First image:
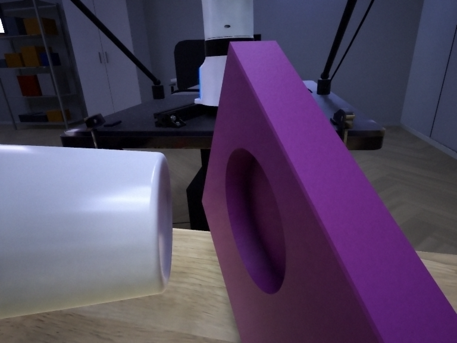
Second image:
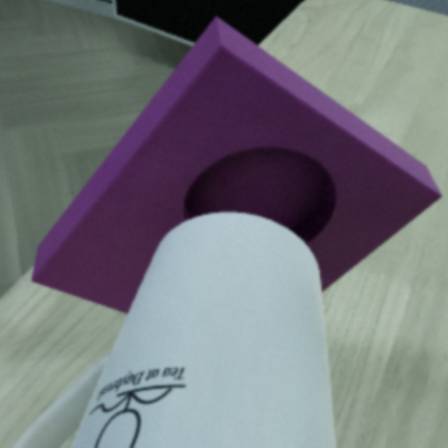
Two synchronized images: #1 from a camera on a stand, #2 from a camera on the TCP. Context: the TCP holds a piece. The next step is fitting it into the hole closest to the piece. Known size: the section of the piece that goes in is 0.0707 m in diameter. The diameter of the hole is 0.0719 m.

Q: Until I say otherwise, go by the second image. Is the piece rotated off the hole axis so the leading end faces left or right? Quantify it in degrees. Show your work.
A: Leading end at (238, 271)
50 mm back along its center line: (219, 374)
If it were straight, that would be at (253, 378)
The difference has a component of 31.5 px left
At about 2.84 px/mm, that's 31.5 / 2.84 = 11.1 mm
Its back end leans asin(11.1 / 50) = 13° that way, so its leading end points right
Final answer: right, 13 degrees
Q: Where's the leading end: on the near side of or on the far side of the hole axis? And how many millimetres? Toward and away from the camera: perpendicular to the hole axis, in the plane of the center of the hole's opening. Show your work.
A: The second image: leading end at (238, 271), hole at (260, 208)
The first image: leading end at (167, 219), hole at (248, 218)
Let g be the gap along the axis, d the offset away from the second image's camera, and s the offset to the right in the second image
s ≈ -14.4 mm
In the second image it looks 24.1 mm out along the axis: 0.69 g + 0.72 d + 0.03 s = 24.1
In the first image it looks -8.6 mm across the axis (down is positive): 0.91 d + 0.41 s = -8.6
Solving: g = 38.6 mm, d = -3.0 mm
Final answer: near side, 3.0 mm
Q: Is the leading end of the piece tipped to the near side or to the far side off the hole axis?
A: far side
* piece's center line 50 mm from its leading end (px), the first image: (63, 224)
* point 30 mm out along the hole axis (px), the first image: (190, 232)
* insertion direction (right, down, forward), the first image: [0.94, -0.16, 0.30]
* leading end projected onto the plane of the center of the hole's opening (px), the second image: (229, 209)
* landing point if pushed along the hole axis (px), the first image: (238, 204)
